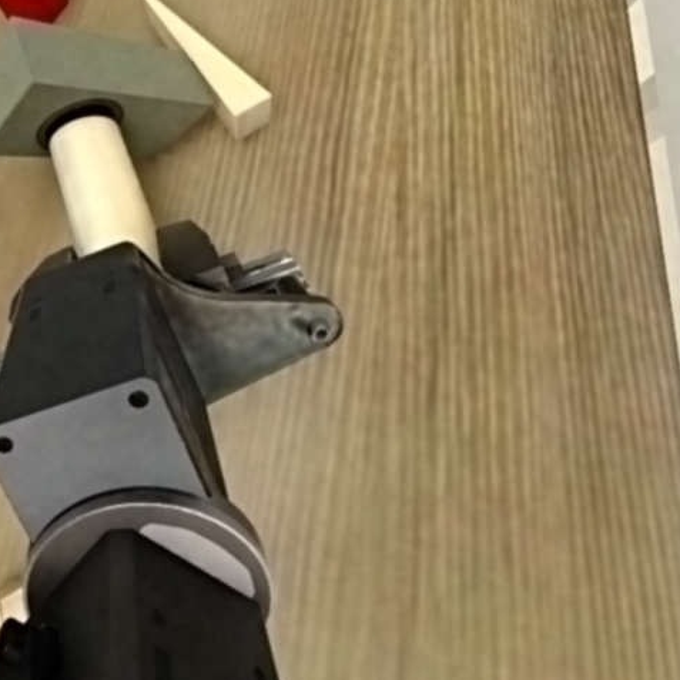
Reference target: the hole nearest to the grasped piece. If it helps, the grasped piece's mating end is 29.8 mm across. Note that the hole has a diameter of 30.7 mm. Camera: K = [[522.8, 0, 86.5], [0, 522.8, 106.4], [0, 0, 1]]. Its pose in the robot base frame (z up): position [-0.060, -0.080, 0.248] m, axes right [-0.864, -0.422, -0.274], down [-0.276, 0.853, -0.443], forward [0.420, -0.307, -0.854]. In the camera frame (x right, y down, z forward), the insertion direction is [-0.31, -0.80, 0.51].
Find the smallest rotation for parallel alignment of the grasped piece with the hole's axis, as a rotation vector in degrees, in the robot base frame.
[-2, -2, 2]
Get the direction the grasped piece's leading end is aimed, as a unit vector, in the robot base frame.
[0.68, -0.73, -0.04]
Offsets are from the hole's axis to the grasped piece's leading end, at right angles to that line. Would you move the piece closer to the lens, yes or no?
Yes
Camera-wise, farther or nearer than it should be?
Farther
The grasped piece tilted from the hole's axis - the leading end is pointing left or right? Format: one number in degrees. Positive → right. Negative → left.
+2.3
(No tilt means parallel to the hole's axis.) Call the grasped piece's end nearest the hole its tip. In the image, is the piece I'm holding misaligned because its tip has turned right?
Yes
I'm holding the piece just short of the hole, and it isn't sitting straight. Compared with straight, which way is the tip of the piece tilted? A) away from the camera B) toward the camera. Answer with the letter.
A
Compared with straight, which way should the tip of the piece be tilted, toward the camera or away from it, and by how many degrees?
Toward the camera, 2.0°
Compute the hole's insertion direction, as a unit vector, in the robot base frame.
[0.70, -0.71, 0.00]
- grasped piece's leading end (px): (83, 136)
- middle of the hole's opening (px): (80, 126)
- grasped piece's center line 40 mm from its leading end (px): (112, 225)
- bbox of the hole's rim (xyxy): [44, 104, 115, 147]
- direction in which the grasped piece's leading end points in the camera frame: [-0.26, -0.80, 0.54]
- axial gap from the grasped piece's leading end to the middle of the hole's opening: 2.8 mm
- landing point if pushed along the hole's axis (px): (81, 130)
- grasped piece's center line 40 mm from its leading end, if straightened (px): (116, 225)
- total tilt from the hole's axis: 3.0°
